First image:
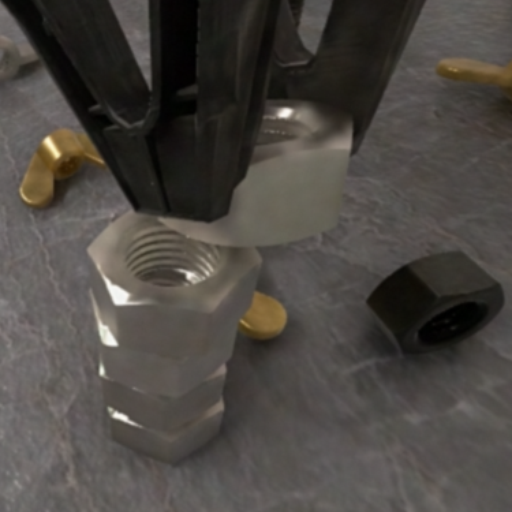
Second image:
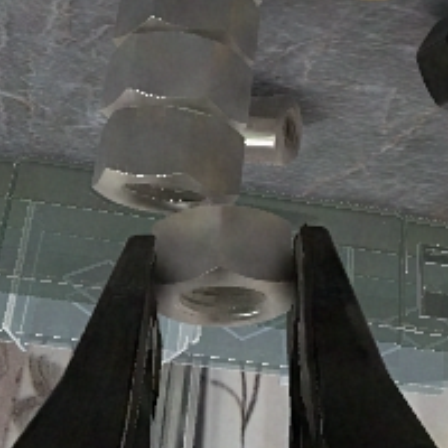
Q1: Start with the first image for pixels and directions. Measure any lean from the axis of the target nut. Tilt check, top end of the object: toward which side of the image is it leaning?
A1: Left
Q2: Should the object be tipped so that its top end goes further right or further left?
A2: right
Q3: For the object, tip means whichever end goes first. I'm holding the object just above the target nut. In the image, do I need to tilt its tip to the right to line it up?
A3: No
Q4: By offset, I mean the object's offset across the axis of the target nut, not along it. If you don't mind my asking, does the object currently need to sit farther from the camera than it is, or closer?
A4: closer
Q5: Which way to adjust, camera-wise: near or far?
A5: Near.
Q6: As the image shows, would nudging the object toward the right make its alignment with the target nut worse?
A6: Yes
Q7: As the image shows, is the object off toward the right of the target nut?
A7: Yes
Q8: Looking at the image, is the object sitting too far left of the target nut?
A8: No
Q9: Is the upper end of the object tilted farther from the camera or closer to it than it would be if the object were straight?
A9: farther
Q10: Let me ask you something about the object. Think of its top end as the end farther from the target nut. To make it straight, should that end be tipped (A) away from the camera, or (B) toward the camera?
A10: B
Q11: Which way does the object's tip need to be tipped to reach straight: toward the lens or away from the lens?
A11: Away from the lens, by 12°.
